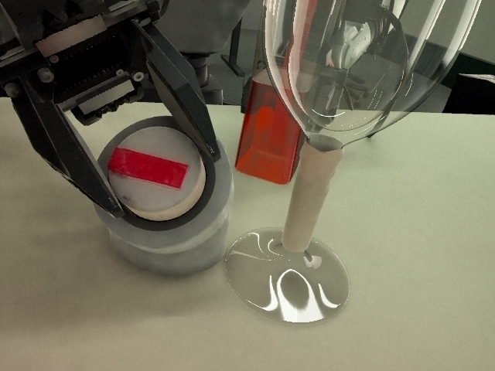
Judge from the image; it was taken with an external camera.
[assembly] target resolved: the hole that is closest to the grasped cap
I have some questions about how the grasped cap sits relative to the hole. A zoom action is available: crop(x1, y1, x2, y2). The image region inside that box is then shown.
crop(40, 90, 220, 270)
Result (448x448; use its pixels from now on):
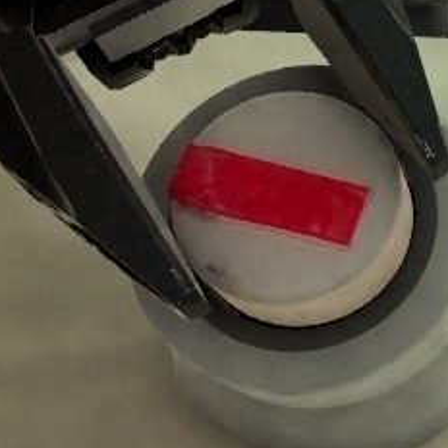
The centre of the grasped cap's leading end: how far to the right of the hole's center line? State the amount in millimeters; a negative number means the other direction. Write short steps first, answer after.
Leading end at [305, 220], hole at [302, 218]
Gap along the axis ≈ 2.7 mm
Pushed straight in, it lands at [308, 225]
Its miss has a component of 6.9 px to the right
Scale that way ≈ 5.38 px/mm
Offset = 6.9 / 5.38 = 1.3 mm
Final answer: +1.3
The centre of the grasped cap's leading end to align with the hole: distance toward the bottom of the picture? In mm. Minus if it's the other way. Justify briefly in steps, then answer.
Leading end at [305, 220], hole at [302, 218]
Gap along the axis ≈ 2.7 mm
Pushed straight in, it lands at [308, 225]
Its miss has a component of 7.0 px toward the bottom of the picture
Scale that way ≈ 5.1 px/mm
Offset = 7.0 / 5.1 = 1.4 mm
Final answer: -1.4
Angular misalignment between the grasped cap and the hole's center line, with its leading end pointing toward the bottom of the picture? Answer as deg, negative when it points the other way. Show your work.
Leading end at [305, 220]
10 mm back along its center line: [292, 201]
If it were straight, that would be at [290, 201]
The difference has a component of 0.0 px toward the bottom of the picture
At about 5.48 px/mm, that's 0.0 / 5.48 = 0.0 mm
Its back end leans asin(0.0 / 10) = 0° that way
Final answer: 0
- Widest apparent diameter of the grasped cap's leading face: 220 px
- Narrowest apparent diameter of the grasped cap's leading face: 198 px
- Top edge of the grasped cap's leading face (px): [313, 123]
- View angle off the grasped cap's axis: 23°
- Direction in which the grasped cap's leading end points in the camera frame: [-0.01, 0.31, 0.95]
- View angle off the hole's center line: 24°
